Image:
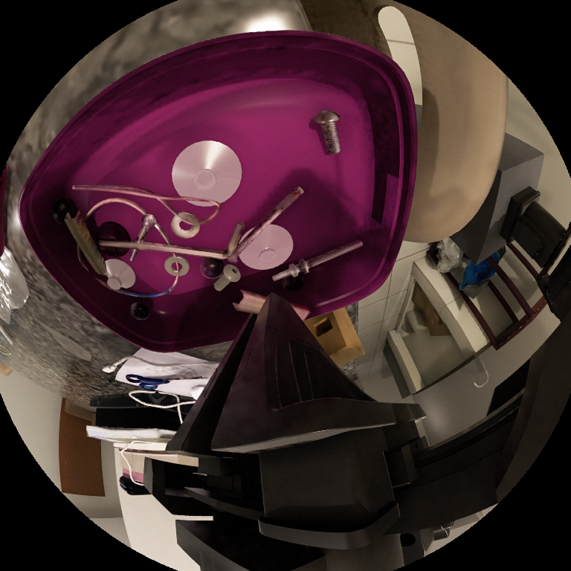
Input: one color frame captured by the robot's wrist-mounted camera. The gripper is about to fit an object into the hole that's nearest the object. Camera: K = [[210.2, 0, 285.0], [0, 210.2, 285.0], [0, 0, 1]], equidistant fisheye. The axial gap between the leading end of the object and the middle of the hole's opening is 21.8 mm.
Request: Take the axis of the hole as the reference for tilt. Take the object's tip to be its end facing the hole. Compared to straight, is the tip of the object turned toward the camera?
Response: No
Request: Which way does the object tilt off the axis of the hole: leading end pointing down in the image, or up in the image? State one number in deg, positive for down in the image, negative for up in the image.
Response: -9
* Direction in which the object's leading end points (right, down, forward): [0.68, 0.23, 0.70]
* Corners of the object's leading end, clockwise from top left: (306, 306), (310, 312), (302, 322), (298, 316)
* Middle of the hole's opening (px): (322, 326)
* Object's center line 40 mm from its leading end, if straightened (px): (251, 287)
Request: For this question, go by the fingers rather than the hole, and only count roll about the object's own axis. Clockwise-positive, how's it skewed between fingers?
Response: -14°
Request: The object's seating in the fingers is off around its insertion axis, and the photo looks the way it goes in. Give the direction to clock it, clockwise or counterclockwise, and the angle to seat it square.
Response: clockwise, 14°
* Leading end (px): (304, 314)
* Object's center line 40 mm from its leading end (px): (249, 302)
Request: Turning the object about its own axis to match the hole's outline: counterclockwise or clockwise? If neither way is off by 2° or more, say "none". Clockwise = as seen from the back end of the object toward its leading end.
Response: Clockwise
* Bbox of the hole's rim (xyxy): [313, 315, 333, 337]
